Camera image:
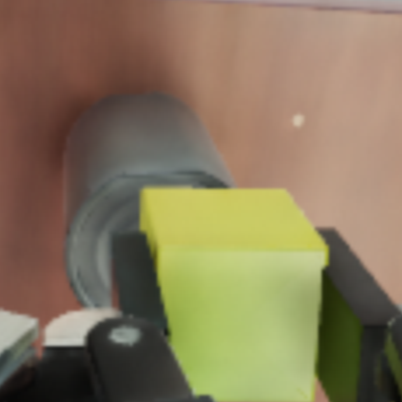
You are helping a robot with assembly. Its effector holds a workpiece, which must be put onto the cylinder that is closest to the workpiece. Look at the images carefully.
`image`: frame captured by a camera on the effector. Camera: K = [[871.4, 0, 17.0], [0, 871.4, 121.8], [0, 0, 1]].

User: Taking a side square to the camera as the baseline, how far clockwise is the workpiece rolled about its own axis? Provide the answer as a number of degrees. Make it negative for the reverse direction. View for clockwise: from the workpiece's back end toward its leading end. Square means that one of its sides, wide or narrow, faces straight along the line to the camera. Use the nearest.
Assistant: 23
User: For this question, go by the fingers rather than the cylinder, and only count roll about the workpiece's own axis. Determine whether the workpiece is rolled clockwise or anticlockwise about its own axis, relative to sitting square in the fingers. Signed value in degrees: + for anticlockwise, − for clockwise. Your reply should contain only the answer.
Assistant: -2
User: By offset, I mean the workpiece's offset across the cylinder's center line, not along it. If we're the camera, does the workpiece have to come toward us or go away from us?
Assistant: away from us
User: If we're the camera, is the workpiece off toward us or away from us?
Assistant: toward us
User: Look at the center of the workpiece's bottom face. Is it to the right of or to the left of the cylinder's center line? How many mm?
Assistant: 9.5 mm right
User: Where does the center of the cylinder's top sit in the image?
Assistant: (161, 255)
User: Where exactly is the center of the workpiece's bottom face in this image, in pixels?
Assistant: (209, 256)
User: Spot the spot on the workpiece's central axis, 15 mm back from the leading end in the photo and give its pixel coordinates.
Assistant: (222, 290)
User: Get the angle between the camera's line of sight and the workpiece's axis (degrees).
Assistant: 26
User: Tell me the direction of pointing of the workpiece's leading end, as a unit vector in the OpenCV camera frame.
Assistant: [0.04, -0.27, 0.96]
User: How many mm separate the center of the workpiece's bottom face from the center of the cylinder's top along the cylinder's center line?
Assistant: 13.6 mm
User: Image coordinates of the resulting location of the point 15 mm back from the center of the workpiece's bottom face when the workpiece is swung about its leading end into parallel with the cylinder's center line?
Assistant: (222, 293)
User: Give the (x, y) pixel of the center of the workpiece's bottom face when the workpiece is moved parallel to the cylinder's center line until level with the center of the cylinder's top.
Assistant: (199, 228)
